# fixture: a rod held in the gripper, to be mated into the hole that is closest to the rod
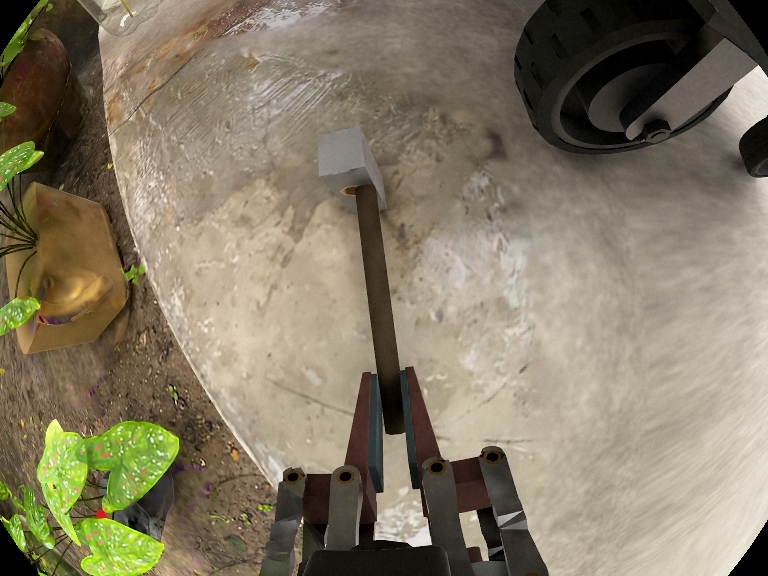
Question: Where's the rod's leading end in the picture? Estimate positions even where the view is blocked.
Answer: x=365, y=188

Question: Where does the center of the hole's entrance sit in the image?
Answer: x=355, y=190

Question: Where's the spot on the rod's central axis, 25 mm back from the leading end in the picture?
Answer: x=370, y=230

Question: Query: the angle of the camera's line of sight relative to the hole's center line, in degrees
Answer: 66

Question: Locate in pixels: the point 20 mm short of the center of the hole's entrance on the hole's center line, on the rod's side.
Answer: x=358, y=222

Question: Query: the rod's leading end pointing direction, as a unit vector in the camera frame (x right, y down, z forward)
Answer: [-0.13, -0.99, 0.09]

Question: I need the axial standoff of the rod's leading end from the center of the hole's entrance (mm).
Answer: 3.1

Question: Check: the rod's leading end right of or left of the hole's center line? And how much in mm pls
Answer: 5.9 mm right

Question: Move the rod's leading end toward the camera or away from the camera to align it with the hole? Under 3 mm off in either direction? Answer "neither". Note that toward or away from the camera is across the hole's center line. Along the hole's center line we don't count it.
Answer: Away

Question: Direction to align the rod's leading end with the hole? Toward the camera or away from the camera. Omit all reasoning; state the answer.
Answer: Away

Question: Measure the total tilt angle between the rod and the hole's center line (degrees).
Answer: 0
